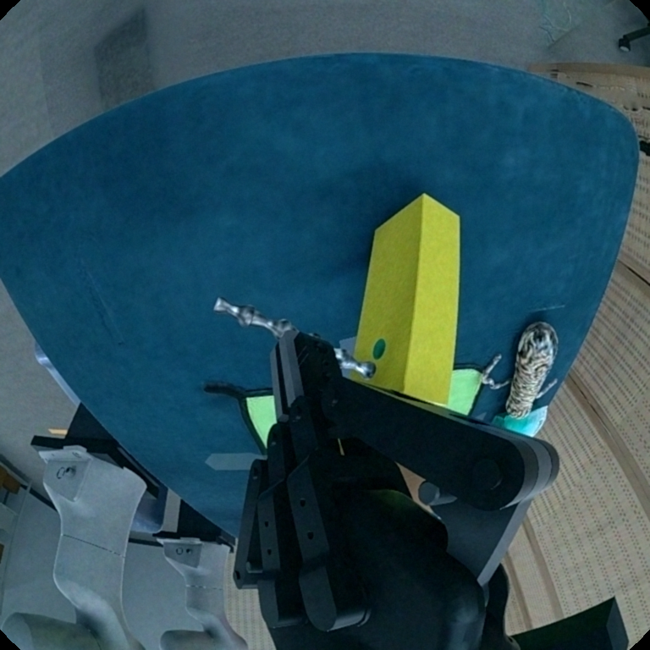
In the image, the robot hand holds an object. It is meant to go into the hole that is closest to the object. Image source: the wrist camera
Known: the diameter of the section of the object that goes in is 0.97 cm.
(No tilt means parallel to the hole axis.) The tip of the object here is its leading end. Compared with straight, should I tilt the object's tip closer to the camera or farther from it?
Closer to the camera.
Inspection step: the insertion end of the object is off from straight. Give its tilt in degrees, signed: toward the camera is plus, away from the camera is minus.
-3.6°
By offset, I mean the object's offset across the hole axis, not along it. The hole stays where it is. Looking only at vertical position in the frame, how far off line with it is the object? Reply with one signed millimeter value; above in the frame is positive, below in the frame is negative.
-13 mm
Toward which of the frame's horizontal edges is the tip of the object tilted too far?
Toward the bottom edge
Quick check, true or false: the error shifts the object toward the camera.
True
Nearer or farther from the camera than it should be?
nearer
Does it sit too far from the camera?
No.
